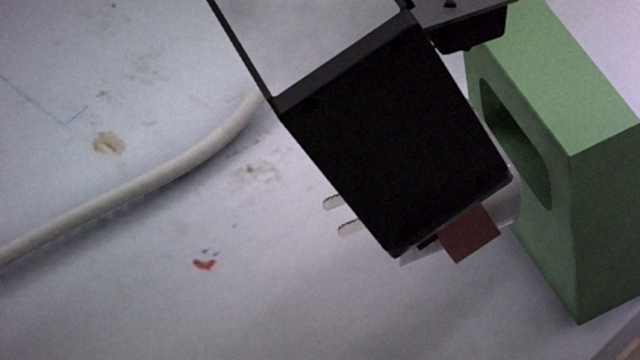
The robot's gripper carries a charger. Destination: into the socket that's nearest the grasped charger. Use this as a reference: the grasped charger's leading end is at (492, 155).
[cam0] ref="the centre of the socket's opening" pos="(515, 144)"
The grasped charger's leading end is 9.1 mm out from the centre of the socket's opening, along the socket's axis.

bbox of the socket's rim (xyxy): [479, 77, 551, 211]
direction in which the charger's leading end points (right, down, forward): [0.91, -0.36, 0.22]
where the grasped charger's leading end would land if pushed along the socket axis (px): (515, 145)
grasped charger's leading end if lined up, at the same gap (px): (492, 154)
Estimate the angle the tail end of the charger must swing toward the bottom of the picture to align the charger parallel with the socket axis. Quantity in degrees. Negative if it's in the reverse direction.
+4
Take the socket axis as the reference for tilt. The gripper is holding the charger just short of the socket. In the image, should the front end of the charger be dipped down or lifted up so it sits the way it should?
up
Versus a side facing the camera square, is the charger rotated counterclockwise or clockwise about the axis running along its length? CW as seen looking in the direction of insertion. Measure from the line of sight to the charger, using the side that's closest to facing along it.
counterclockwise
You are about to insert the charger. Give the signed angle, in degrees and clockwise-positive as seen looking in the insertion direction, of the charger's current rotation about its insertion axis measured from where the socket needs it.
+2°
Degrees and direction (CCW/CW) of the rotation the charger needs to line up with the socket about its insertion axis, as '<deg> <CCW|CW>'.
2 CCW
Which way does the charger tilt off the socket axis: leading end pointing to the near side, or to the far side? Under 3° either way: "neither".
far side
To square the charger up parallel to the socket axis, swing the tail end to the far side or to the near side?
far side
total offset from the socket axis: 1 mm
